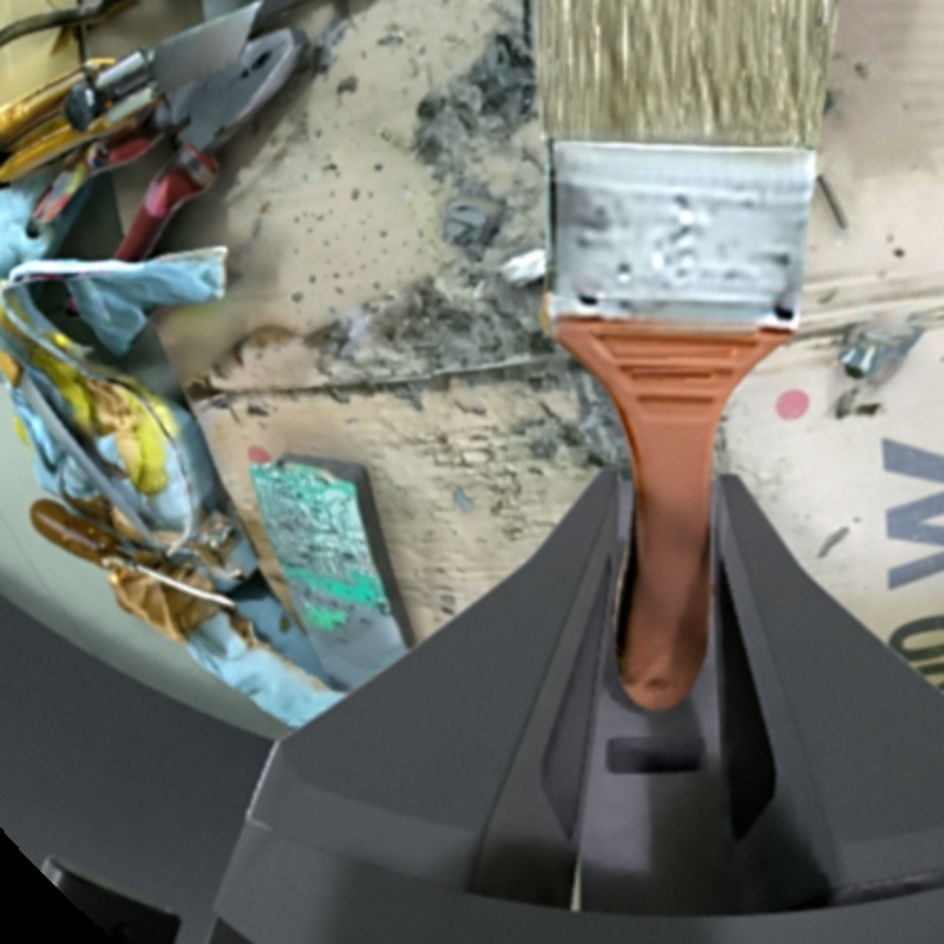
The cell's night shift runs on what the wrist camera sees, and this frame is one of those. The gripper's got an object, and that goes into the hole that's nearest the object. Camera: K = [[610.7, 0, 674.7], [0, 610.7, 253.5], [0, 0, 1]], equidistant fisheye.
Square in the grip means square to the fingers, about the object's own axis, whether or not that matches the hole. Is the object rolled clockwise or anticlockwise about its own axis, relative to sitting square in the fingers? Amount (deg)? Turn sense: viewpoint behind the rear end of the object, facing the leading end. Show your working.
Across its leading end, its midline runs from (642, 702) to (672, 700)
Square in the fingers, that would run from (642, 700) to (672, 701)
So it's rolled about 7° anticlockwise
=> 7° anticlockwise

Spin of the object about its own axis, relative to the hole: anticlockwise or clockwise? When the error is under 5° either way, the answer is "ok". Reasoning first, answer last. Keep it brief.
Across its leading end, its midline runs from (642, 702) to (672, 700)
Matched to the hole, that would run from (642, 701) to (672, 700)
So it's rolled about 1° anticlockwise
=> ok

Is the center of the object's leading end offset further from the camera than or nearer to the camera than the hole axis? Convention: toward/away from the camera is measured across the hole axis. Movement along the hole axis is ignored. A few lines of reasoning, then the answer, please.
Leading end at (657, 701), hole at (656, 754)
Gap along the axis ≈ 5.6 mm
Pushed straight in, it lands at (657, 713)
Its miss has a component of 41.5 px further from the camera
Scale that way ≈ 3.32 px/mm
Offset = 41.5 / 3.32 = 12.5 mm
=> Further

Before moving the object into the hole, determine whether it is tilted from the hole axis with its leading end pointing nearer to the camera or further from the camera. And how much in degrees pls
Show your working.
If it were straight, the object would be seen about 34° from end-on
It's seen about 34° from end-on
Its rear end leans 34 - 34 = 0°
=> 0°
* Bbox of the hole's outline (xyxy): [605, 734, 708, 774]
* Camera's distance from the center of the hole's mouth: 15.5 cm
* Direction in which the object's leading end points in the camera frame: [-0.04, 0.97, 0.24]
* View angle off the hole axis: 29°
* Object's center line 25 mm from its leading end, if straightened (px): (660, 639)
